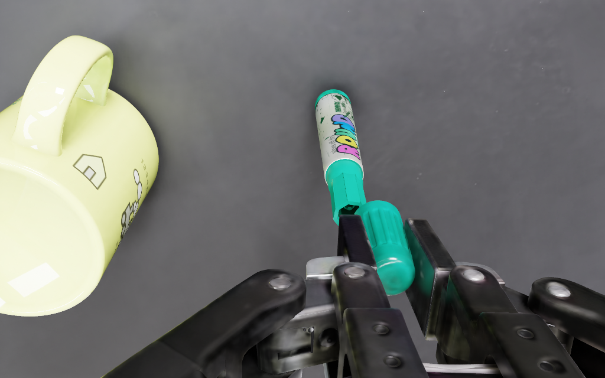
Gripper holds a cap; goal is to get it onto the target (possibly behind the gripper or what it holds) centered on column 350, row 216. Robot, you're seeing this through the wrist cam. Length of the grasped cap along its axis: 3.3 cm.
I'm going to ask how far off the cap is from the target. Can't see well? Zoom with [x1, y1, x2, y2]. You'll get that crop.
[300, 180, 450, 330]
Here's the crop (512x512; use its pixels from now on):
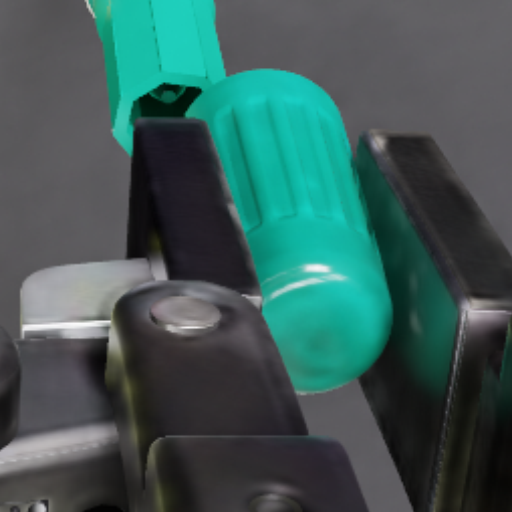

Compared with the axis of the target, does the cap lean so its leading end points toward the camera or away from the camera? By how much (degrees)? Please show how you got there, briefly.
Leading end at [258, 142]
30 mm back along its center line: [304, 318]
If it were straight, that would be at [303, 331]
The difference has a component of 12.0 px toward the camera
At about 8.93 px/mm, that's 12.0 / 8.93 = 1.3 mm
Its rear end leans asin(1.3 / 30) = 2° that way, so its leading end points away from the camera
Answer: Away, 2 degrees

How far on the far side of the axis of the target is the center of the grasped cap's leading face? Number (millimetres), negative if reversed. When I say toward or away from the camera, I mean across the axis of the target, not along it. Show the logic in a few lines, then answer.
Leading end at [258, 142], target at [172, 122]
Gap along the axis ≈ 7.5 mm
Pushed straight on, it lands at [249, 103]
Its miss has a component of 3.9 px toward the camera
Scale that way ≈ 7.89 px/mm
Offset = 3.9 / 7.89 = 0.5 mm
Answer: -0.5
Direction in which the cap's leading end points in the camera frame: [0.00, -0.45, 0.89]
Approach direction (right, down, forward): [-0.01, -0.49, 0.87]
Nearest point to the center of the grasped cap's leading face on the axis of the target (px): [179, 161]
